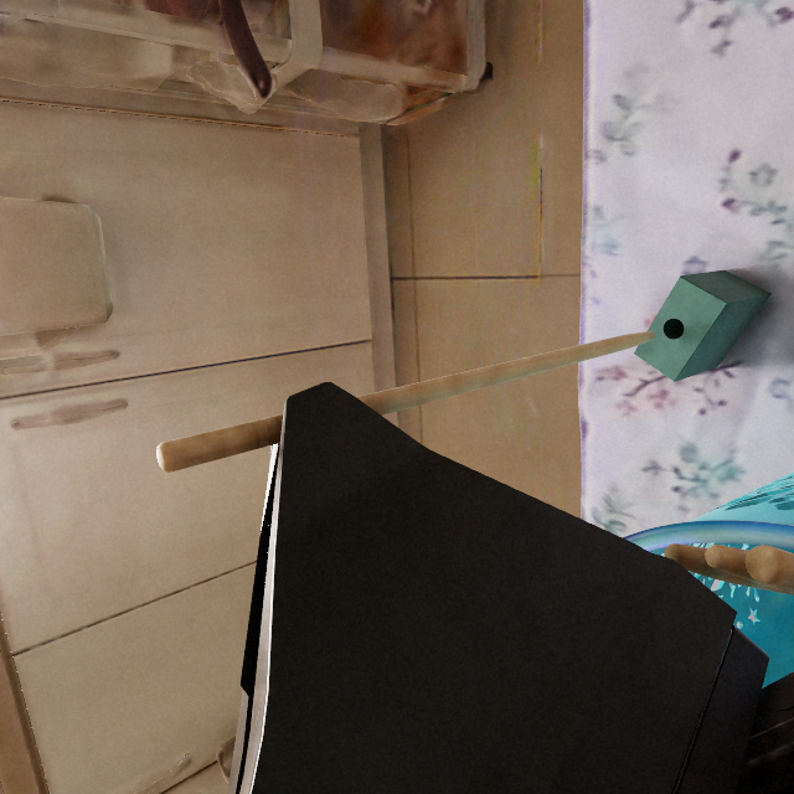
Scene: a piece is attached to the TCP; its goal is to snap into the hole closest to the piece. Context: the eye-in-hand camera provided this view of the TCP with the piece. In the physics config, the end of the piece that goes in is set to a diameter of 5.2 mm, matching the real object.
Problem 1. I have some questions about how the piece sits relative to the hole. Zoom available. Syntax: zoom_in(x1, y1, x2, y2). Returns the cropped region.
zoom_in(590, 280, 720, 410)
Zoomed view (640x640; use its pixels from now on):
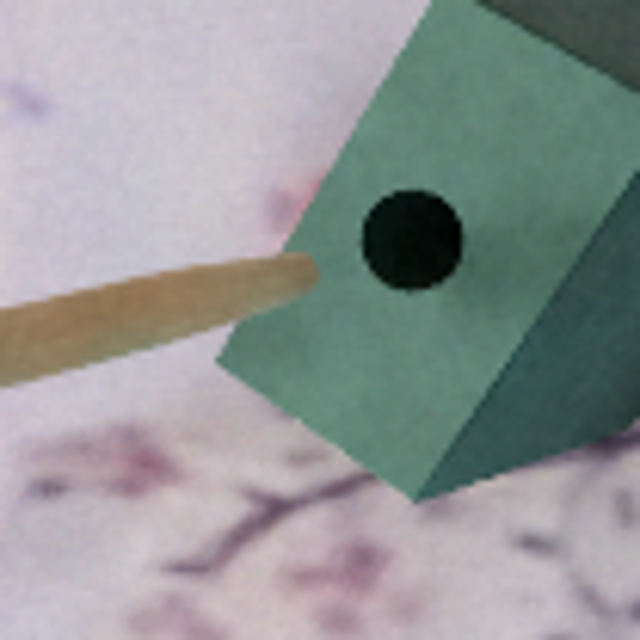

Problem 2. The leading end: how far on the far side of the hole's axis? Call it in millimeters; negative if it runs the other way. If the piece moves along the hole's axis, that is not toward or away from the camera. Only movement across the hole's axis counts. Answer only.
6.3

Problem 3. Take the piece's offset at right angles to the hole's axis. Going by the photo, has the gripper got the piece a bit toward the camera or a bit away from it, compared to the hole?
A bit away from the camera, 6.3 mm.

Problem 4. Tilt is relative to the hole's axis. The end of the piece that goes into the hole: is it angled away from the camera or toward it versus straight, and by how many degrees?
Away from the camera, 4°
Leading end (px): (300, 273)
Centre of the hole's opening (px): (411, 240)
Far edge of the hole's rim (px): (362, 253)
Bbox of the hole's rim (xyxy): [361, 189, 463, 292]
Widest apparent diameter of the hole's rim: 104 px
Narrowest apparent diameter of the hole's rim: 102 px
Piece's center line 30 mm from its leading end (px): (113, 320)
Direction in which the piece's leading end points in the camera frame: [0.75, -0.19, 0.63]
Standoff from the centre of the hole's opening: 5.8 mm
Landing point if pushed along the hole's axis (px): (338, 264)
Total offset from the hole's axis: 6.3 mm
